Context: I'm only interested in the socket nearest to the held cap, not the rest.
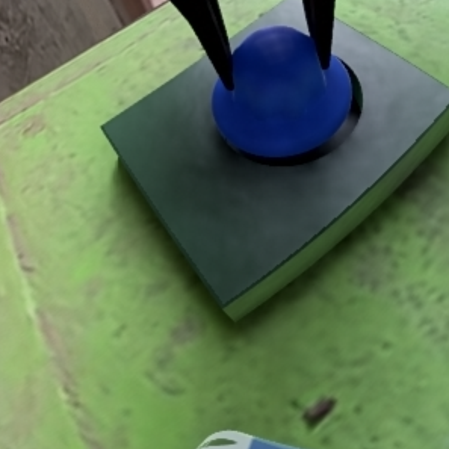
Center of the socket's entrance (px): [288, 101]
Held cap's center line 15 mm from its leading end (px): [276, 71]
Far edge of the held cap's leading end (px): [271, 47]
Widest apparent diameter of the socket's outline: 148 px
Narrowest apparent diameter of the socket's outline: 117 px
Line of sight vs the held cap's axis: 39 deg
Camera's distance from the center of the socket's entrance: 18.2 cm
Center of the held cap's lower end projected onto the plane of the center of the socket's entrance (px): [282, 101]

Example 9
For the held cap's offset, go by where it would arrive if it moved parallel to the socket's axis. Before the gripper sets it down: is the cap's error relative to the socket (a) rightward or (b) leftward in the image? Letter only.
b

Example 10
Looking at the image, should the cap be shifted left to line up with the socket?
No
